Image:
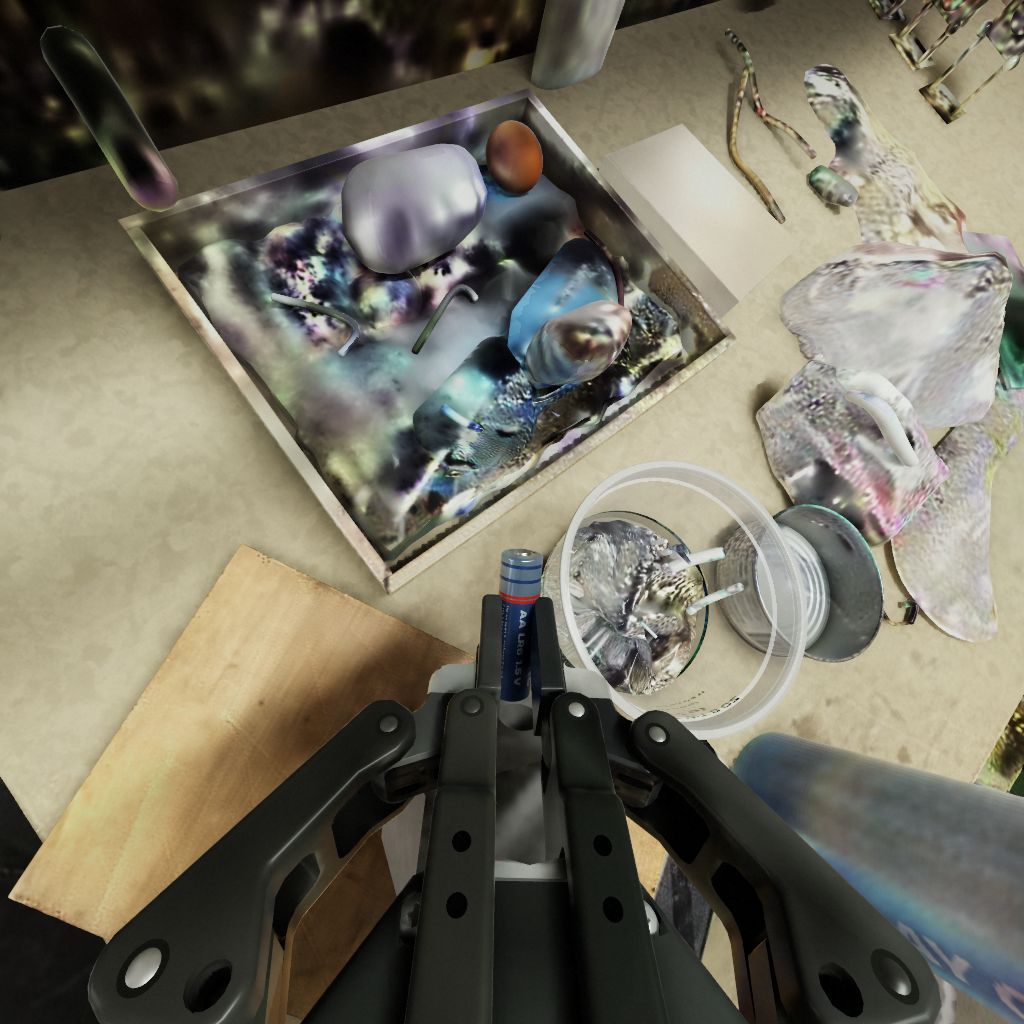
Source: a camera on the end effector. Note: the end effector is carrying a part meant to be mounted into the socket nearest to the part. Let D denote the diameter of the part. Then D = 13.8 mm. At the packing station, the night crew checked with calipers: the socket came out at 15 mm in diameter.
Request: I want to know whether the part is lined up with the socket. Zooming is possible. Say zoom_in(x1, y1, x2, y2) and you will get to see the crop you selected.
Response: zoom_in(410, 520, 660, 770)
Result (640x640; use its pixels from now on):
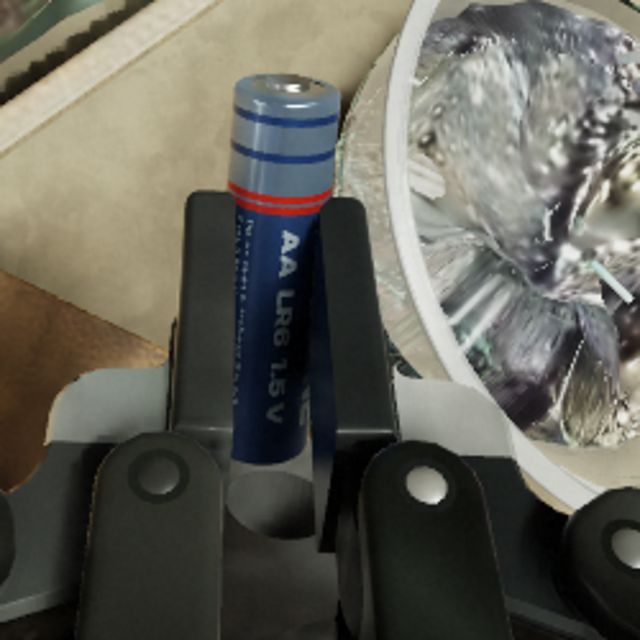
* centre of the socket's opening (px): [279, 503]
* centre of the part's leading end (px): [257, 437]
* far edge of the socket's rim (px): [283, 471]
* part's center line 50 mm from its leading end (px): [288, 80]
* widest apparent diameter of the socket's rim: 109 px
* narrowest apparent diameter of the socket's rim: 66 px
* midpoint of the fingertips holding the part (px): [270, 250]
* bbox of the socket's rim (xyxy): [225, 470, 332, 539]
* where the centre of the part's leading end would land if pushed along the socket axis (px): [246, 507]
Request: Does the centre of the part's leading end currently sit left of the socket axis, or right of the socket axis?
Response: left
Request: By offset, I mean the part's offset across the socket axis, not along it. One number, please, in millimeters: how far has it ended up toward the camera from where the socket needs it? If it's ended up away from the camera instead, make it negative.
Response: +2 mm
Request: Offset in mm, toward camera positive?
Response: 2 mm
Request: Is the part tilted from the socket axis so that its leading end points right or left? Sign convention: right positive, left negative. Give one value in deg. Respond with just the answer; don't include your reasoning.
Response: +4
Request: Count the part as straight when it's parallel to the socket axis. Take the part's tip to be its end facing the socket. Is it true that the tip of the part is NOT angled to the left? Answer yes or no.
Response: yes
